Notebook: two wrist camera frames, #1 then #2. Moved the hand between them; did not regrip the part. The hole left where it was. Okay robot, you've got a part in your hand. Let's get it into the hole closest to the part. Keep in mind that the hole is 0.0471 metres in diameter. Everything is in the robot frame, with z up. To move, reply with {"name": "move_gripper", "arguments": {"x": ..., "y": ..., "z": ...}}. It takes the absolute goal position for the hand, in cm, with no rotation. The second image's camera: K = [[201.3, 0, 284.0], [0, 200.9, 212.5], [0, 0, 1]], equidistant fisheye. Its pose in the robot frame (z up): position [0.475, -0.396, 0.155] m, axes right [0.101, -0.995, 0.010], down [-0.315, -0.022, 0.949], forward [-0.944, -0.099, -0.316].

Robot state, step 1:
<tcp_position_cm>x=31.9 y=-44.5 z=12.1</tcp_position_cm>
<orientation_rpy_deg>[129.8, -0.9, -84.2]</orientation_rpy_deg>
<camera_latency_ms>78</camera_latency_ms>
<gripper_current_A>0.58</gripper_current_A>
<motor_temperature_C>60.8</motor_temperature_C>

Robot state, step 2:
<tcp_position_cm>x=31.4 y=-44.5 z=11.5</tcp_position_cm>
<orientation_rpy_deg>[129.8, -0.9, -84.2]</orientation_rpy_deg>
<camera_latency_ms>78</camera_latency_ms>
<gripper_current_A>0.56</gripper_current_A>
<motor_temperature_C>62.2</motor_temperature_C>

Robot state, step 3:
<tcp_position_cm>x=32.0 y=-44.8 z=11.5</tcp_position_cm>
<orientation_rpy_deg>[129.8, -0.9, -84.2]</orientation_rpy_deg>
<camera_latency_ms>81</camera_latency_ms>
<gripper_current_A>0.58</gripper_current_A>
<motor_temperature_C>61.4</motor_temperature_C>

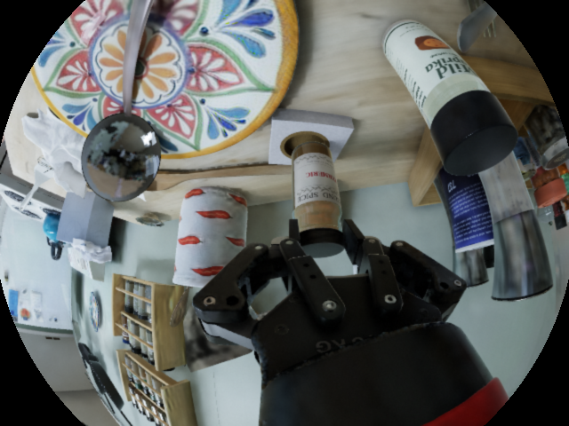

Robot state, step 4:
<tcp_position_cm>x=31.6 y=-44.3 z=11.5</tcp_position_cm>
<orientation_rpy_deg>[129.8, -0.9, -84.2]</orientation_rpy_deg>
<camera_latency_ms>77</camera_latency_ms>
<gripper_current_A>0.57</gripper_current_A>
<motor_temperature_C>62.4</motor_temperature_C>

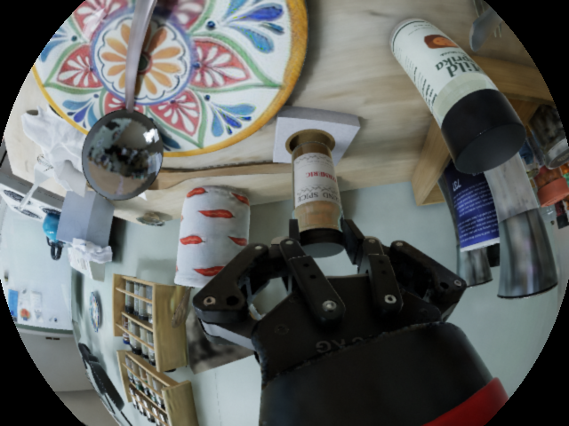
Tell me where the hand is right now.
x=31.6 y=-44.3 z=11.5

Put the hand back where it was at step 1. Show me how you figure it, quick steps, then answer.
Now at x=31.6 y=-44.3 z=11.5
Move by x=0.3 y=-0.2 z=0.6
x: 31.6 + 0.3 = 31.9
y: -44.3 - 0.2 = -44.5
z: 11.5 + 0.6 = 12.1
=> {"name": "move_gripper", "arguments": {"x": 31.9, "y": -44.5, "z": 12.1}}

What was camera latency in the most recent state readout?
77 ms
